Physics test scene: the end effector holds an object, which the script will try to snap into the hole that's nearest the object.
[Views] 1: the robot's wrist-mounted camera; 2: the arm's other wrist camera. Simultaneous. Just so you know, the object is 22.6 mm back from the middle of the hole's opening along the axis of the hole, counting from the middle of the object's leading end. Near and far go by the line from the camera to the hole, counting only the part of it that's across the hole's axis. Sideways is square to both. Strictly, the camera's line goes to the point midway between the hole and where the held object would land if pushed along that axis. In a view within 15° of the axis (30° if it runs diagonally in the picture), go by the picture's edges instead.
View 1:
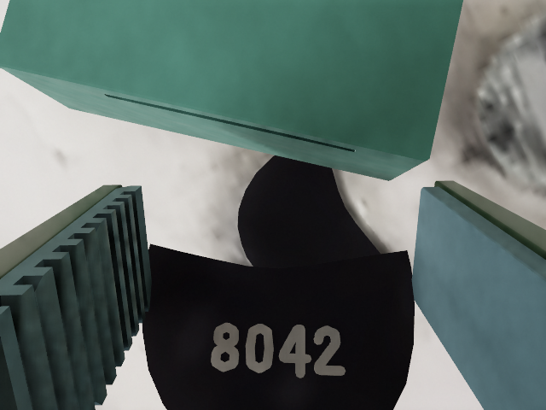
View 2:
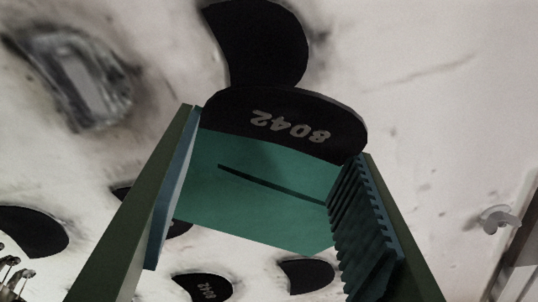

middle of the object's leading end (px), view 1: (278, 245)
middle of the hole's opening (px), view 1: (228, 122)
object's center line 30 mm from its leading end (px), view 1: (273, 407)
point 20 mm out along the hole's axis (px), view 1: (205, 215)
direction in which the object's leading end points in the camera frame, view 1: [0.04, -0.94, 0.33]
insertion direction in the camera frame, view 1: [0.23, -0.97, 0.07]
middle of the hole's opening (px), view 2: (277, 187)
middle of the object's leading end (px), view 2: (271, 147)
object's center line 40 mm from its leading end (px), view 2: (318, 96)
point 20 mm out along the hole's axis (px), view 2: (305, 166)
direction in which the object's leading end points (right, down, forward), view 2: [-0.29, 0.32, 0.90]
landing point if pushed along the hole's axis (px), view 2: (242, 175)
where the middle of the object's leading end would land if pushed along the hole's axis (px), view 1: (303, 139)
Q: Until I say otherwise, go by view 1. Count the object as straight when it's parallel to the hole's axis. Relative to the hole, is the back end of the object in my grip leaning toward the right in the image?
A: Yes
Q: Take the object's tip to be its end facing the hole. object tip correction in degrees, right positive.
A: 9
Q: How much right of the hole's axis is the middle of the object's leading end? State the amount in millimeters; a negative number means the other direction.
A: 16.1
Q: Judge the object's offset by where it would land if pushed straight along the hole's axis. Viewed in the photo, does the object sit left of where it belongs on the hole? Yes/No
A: No
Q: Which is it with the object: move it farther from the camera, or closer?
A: Move it farther from the camera, 1.6 mm.
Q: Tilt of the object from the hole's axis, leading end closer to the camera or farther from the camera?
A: farther
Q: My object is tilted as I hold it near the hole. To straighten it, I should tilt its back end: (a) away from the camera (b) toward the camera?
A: a
